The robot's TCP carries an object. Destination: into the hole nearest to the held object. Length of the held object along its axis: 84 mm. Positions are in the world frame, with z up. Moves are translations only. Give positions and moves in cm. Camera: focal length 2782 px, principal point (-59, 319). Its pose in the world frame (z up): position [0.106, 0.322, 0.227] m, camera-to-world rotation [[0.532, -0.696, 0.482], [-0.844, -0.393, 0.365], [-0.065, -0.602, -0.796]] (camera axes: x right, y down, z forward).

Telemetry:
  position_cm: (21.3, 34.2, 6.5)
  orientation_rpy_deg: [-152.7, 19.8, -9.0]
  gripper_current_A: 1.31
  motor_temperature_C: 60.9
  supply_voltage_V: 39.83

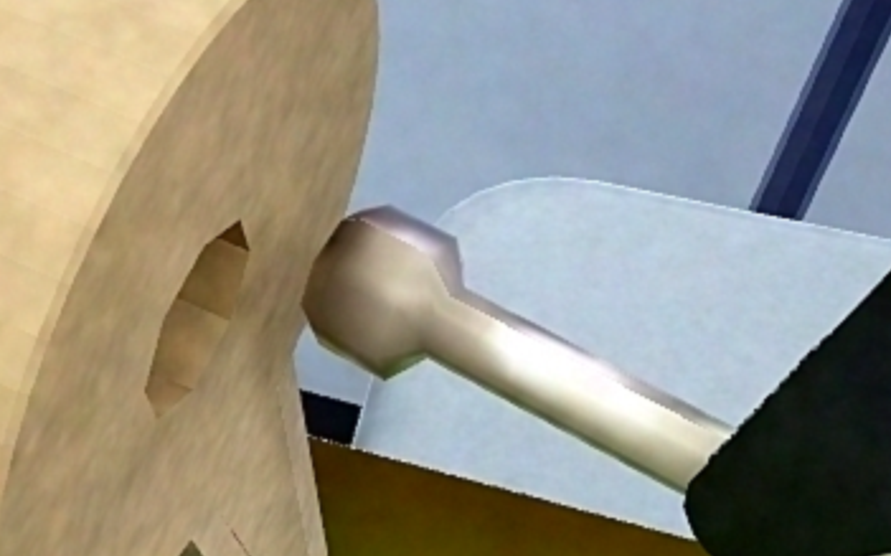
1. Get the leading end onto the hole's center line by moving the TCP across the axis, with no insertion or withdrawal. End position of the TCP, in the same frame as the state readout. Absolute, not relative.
(20.3, 34.2, 6.6)
